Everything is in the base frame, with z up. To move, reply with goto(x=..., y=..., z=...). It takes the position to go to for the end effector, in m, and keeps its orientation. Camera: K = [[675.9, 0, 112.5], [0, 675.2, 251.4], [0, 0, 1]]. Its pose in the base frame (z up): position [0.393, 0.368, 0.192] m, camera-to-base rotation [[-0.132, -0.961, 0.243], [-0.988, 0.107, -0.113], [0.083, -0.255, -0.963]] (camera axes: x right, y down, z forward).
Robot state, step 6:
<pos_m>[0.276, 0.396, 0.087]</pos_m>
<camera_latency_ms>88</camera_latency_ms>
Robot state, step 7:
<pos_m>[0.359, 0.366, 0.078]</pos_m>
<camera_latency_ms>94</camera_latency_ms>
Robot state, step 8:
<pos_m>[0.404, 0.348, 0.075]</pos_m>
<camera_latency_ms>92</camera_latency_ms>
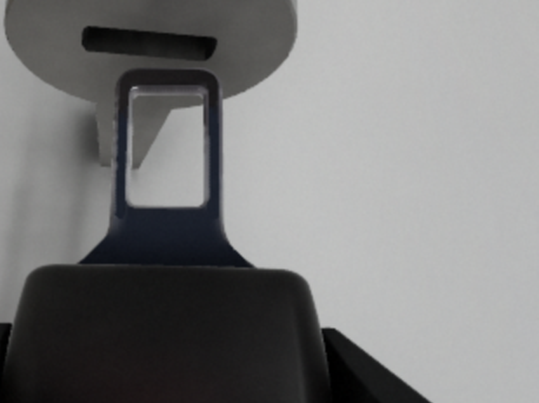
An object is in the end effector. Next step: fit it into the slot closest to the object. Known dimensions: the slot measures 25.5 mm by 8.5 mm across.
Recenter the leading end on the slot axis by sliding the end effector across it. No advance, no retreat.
goto(x=0.405, y=0.352, z=0.075)
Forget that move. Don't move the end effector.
goto(x=0.404, y=0.348, z=0.075)
